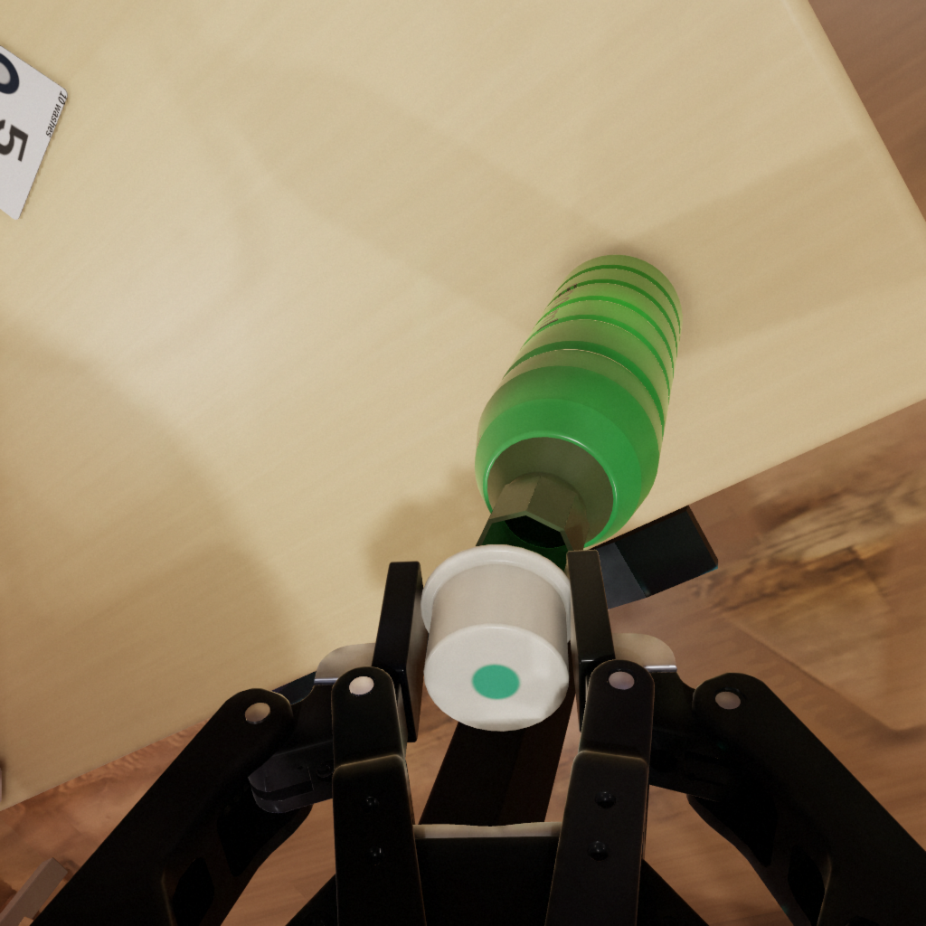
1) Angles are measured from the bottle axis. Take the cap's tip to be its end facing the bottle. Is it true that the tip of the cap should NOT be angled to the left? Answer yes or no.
yes
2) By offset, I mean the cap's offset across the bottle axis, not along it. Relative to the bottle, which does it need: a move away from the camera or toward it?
away
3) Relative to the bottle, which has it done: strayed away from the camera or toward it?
toward
